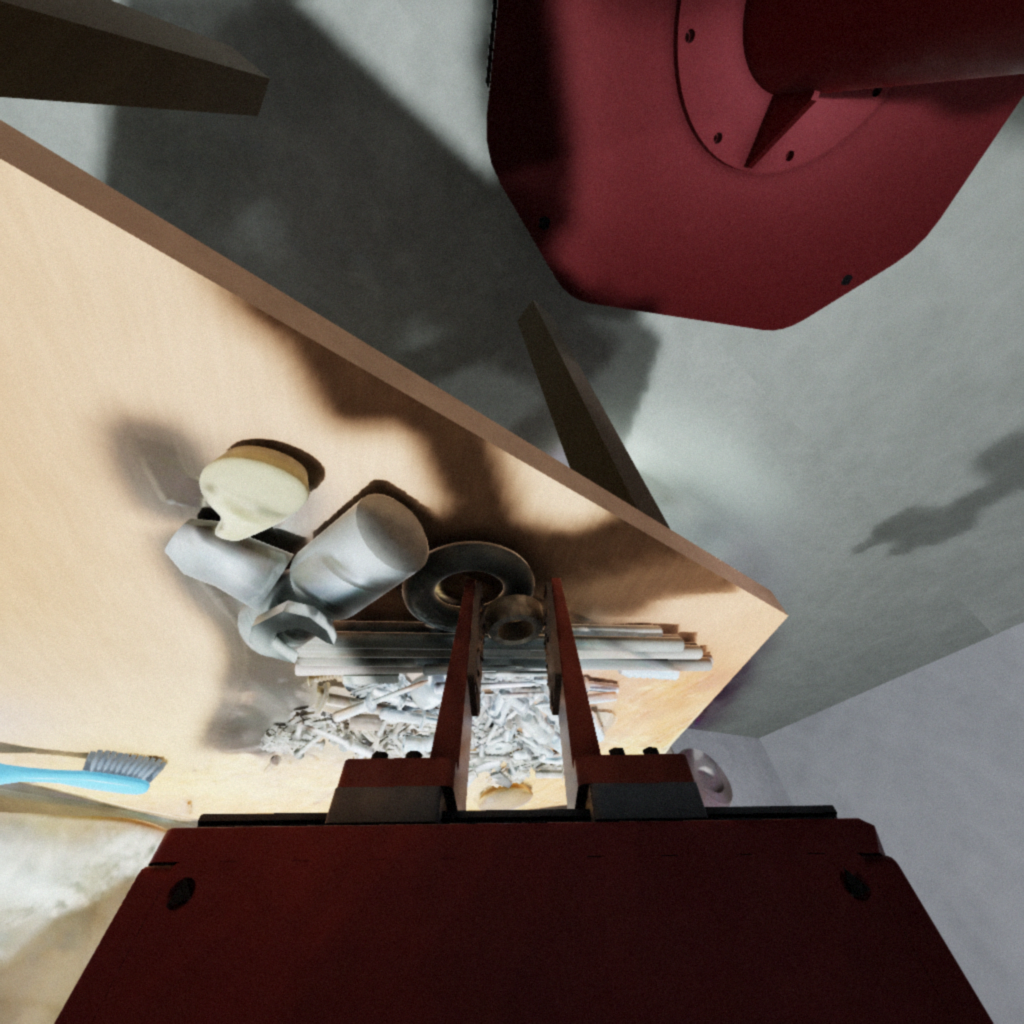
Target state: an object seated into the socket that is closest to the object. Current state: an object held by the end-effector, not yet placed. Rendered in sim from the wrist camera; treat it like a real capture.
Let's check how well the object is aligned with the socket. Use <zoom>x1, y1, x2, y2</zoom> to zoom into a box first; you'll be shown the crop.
<zoom>370, 480, 650, 760</zoom>
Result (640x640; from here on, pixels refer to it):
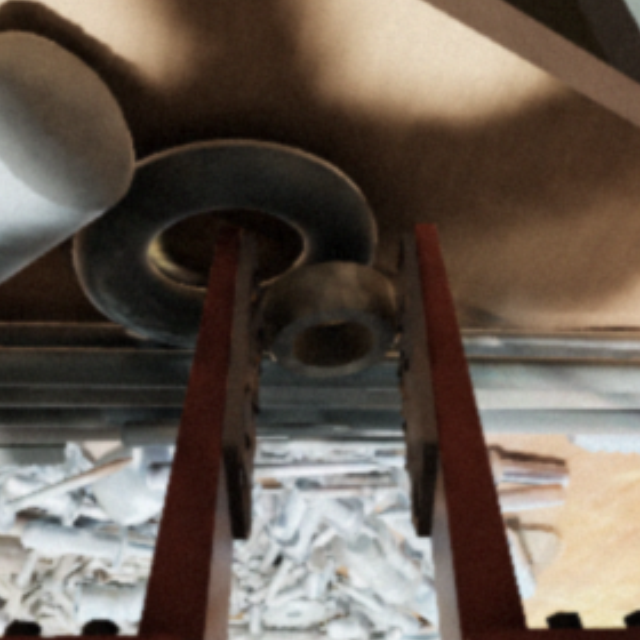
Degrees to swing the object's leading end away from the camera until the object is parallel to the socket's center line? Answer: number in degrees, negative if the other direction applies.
+1
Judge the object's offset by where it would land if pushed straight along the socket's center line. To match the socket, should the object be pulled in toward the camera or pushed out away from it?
Pulled in
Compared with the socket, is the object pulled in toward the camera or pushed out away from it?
Pushed out
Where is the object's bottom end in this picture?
[327, 302]
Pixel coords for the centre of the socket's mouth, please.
[228, 274]
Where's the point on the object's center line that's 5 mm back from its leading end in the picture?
[330, 327]
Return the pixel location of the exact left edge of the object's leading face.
[260, 309]
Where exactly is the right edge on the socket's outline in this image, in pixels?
[326, 264]
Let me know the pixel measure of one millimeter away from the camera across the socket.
3.6
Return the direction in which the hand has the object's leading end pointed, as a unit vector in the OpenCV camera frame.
[-0.11, -0.67, 0.73]
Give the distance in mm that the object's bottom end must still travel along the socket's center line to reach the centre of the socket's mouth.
3 mm
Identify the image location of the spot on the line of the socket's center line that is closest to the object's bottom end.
[229, 290]
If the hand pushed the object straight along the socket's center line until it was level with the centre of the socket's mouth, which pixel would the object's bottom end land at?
[325, 286]
